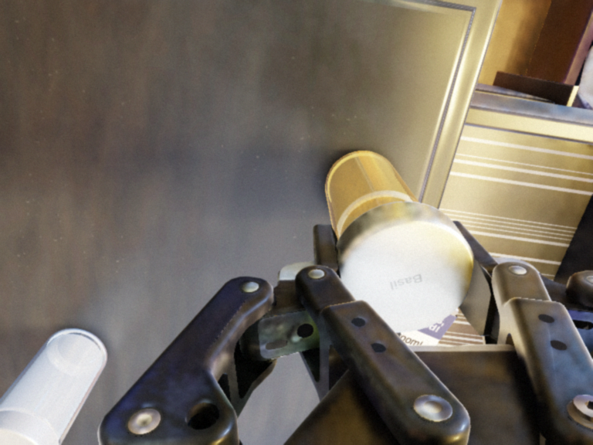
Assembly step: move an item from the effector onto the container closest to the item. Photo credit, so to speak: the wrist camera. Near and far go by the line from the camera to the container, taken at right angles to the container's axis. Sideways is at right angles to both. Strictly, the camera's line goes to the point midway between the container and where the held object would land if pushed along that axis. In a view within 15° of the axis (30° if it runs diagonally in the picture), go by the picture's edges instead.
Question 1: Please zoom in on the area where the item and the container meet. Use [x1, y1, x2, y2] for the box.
[230, 80, 560, 410]
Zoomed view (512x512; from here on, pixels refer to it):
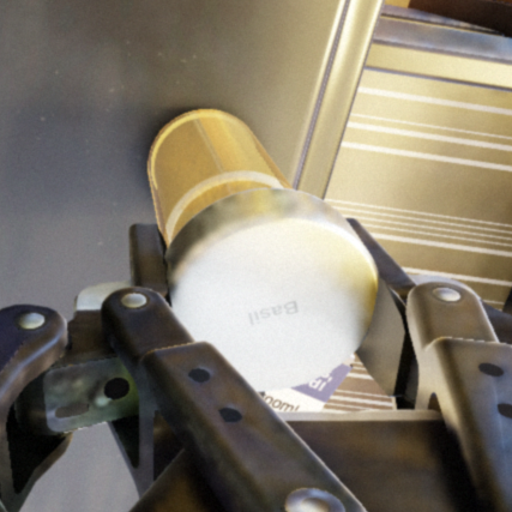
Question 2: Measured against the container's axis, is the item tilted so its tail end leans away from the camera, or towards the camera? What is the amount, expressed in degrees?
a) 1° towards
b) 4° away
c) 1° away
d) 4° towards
b
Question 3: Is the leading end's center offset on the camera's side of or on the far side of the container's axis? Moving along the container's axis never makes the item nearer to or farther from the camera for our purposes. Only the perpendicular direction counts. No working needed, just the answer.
camera's side
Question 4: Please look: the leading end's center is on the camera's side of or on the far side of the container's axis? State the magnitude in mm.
14.4 mm to the camera's side
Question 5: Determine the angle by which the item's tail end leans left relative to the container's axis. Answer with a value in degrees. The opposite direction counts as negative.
2
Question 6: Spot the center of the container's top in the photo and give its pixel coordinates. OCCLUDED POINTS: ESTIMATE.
(238, 243)
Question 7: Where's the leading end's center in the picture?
(259, 276)
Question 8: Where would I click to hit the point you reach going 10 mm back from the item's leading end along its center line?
(269, 303)
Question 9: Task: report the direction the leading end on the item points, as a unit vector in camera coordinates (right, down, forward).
[-0.01, -0.48, 0.88]
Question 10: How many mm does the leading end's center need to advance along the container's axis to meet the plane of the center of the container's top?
44.9 mm
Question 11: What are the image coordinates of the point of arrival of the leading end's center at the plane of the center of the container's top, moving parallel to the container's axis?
(224, 200)
